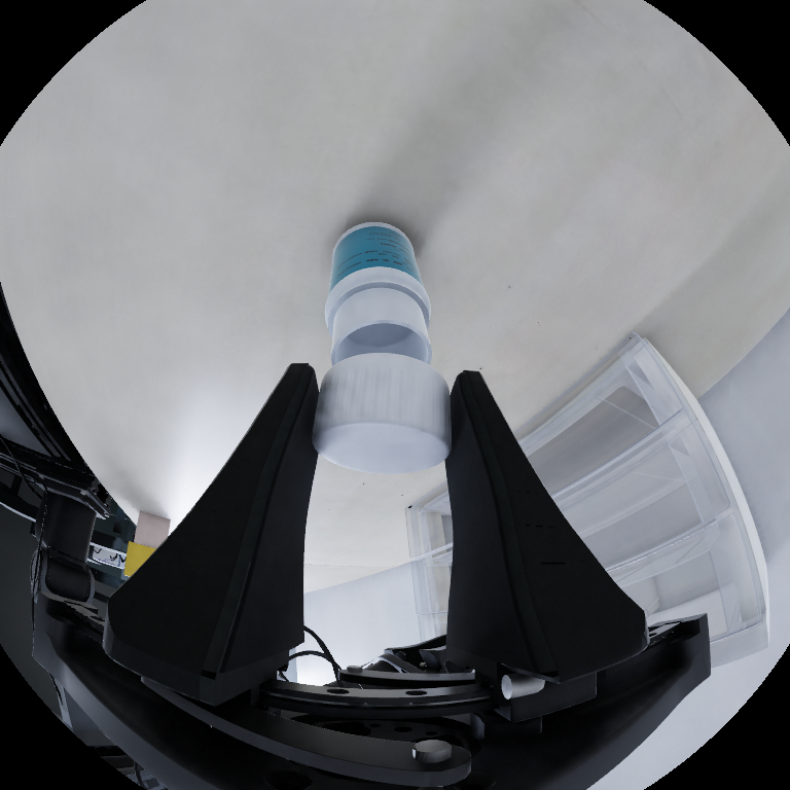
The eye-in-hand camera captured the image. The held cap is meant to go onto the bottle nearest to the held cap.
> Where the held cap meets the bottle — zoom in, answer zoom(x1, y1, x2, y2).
zoom(310, 290, 520, 500)
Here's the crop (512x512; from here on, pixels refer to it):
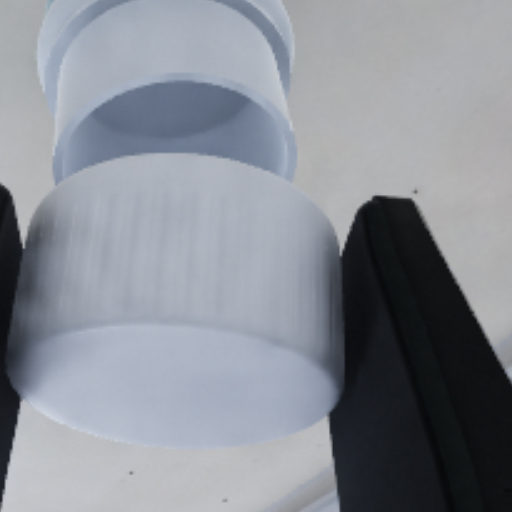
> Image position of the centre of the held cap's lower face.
(183,251)
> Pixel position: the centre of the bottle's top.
(175,170)
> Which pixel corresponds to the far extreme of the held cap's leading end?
(191,324)
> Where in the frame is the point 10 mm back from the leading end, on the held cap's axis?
(177,329)
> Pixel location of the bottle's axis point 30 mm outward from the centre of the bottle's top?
(195,380)
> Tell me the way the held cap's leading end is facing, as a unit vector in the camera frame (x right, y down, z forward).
[0.04, -0.84, 0.54]
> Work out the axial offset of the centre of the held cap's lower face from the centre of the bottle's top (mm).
12.8
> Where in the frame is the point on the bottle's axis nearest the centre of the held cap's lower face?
(182,249)
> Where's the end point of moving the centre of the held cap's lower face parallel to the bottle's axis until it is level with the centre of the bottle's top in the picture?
(176,172)
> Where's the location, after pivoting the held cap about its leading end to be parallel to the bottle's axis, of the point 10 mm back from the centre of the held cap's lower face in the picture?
(189,323)
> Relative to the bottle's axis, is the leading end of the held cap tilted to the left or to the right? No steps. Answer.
right
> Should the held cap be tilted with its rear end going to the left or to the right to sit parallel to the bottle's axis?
right
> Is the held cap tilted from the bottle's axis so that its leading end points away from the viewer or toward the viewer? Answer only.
toward
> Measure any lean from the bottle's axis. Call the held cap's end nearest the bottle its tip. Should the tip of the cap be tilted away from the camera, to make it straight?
Yes
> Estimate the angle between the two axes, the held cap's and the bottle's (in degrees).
10
